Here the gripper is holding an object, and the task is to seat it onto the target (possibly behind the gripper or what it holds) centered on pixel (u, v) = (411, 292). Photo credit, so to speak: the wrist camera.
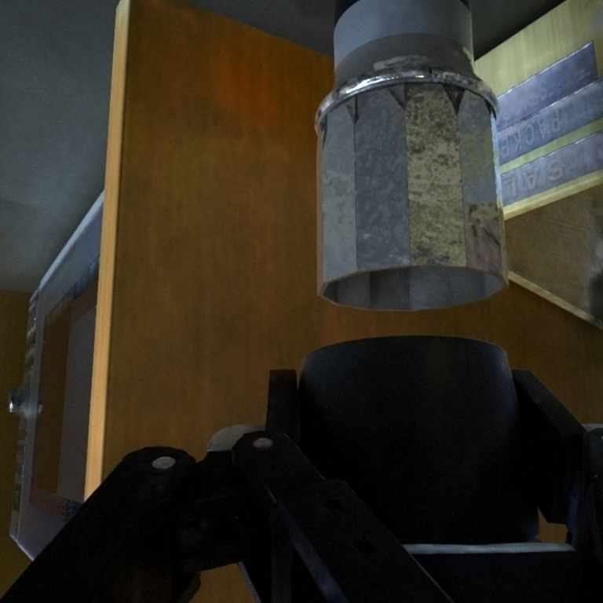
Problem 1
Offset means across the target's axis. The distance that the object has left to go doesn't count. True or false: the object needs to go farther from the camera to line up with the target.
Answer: True

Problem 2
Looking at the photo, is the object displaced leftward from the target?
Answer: Yes

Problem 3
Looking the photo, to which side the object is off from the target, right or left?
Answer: Left

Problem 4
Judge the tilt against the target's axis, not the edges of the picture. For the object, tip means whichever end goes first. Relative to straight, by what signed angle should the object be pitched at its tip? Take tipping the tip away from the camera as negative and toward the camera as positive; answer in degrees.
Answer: +3°

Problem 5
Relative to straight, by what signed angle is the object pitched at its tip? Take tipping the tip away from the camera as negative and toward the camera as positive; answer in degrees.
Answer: -3°
